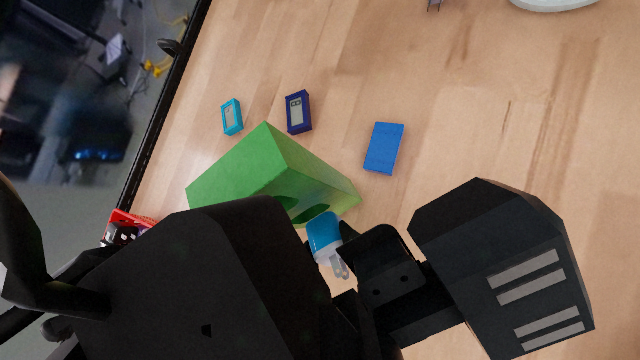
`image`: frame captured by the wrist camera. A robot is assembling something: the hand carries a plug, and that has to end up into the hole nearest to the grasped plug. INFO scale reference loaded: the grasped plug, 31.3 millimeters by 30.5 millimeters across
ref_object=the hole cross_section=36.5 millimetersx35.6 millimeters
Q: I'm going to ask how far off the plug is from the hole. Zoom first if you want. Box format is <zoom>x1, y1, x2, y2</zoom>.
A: <zoom>260, 180, 390, 310</zoom>
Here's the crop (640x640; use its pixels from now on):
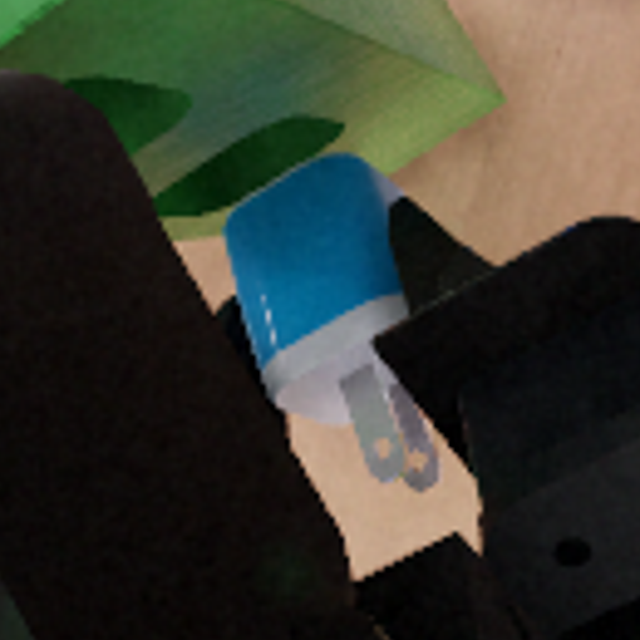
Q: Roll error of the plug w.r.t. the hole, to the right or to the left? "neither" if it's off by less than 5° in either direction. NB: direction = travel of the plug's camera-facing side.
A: neither
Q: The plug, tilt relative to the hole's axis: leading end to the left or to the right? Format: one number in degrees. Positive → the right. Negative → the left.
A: 7
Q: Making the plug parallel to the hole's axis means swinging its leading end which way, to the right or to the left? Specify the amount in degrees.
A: left, 7°
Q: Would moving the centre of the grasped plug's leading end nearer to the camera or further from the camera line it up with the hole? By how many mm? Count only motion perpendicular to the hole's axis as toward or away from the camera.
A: Hard to tell from this view: somewhere between 15.0 mm nearer and 1.0 mm further. A closer look or another angle would help.
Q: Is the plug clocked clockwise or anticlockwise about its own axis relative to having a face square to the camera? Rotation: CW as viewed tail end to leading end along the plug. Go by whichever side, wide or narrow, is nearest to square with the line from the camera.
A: anticlockwise
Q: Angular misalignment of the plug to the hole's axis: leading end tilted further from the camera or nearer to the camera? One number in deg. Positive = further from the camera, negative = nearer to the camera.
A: 20
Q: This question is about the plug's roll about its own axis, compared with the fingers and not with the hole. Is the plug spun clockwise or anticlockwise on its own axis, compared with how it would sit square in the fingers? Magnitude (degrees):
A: anticlockwise, 2°
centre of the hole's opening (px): [247, 169]
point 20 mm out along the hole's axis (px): [296, 267]
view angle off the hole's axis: 76°
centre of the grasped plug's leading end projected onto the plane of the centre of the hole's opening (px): [286, 153]
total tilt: 21°
